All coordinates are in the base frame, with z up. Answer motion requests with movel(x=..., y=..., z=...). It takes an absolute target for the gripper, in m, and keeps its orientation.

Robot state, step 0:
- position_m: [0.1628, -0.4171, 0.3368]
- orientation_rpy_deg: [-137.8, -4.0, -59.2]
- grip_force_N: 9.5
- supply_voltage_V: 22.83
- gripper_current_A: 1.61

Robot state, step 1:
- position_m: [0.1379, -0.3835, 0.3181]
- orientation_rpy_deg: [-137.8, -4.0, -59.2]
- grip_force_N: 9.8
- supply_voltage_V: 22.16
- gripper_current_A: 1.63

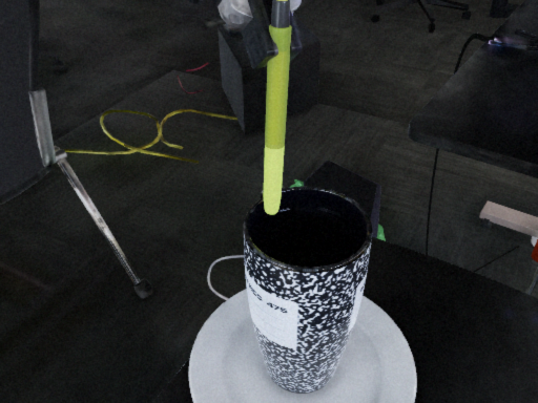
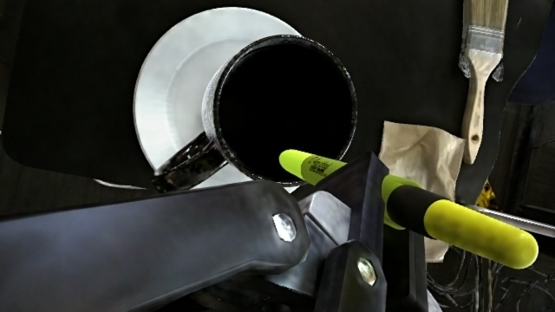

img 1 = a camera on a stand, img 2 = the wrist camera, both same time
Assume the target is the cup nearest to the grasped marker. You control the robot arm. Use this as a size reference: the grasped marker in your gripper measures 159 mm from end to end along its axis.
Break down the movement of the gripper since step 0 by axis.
[-0.0249, 0.0336, -0.0187]
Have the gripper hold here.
movel(x=0.1379, y=-0.3835, z=0.3181)
